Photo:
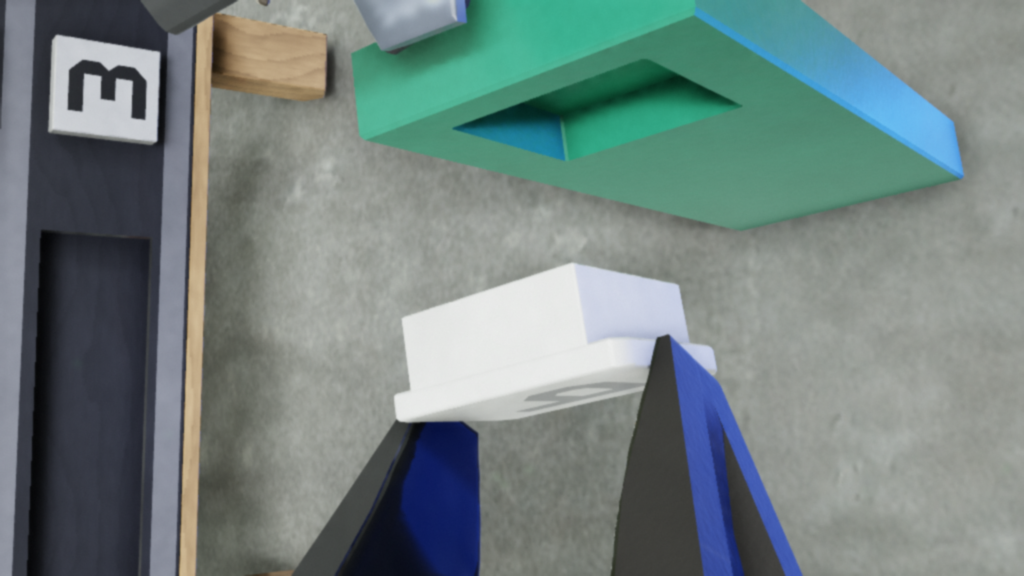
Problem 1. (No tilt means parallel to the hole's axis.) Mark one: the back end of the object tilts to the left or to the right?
right

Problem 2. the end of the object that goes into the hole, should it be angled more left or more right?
right

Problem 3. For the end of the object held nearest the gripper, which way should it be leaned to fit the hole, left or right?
left

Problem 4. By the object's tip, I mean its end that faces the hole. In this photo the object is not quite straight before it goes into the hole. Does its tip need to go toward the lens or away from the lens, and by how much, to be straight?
Toward the lens, 4°

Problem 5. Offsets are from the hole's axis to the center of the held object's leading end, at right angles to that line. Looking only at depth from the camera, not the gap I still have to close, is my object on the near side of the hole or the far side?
It's on the near side.

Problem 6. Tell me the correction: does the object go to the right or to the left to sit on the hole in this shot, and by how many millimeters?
To the right, 9 millimeters
